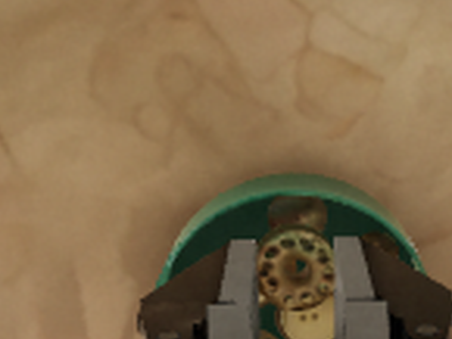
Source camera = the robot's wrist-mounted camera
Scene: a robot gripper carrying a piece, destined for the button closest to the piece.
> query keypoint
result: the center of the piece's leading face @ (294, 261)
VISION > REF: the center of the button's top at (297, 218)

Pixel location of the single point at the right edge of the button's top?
(327, 215)
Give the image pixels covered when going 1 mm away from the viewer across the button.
3.2
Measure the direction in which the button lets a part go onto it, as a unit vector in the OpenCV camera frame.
[0.02, -0.41, 0.91]
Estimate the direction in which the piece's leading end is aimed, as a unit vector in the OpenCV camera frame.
[0.04, -0.26, 0.96]
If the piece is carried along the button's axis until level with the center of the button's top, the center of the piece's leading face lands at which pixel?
(290, 216)
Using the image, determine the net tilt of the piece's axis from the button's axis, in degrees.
9
